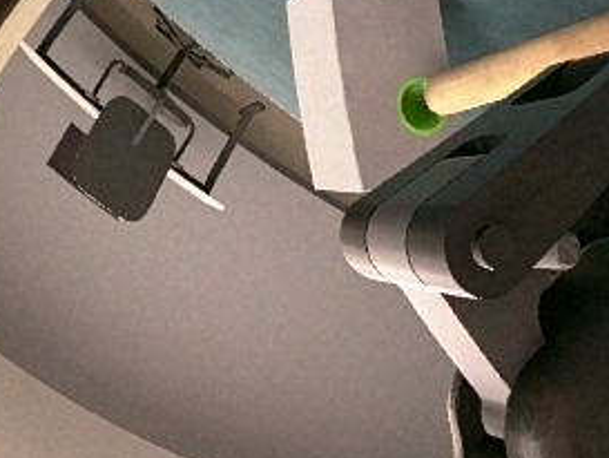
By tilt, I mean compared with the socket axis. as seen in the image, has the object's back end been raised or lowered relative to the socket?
it's been raised.
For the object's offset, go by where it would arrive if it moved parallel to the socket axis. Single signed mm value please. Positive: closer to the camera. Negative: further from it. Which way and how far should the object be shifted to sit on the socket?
5.6
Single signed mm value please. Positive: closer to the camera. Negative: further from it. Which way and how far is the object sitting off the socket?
-5.6
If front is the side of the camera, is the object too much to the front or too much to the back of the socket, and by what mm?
Too much to the back, 5.6 mm.
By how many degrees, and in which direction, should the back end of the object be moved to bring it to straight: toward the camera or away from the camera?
8°, toward the camera
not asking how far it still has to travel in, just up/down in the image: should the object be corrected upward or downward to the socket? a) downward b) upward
a
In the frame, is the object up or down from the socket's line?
It's up from the line in the frame.
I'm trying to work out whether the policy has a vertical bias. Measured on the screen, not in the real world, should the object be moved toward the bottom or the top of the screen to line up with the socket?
Bottom
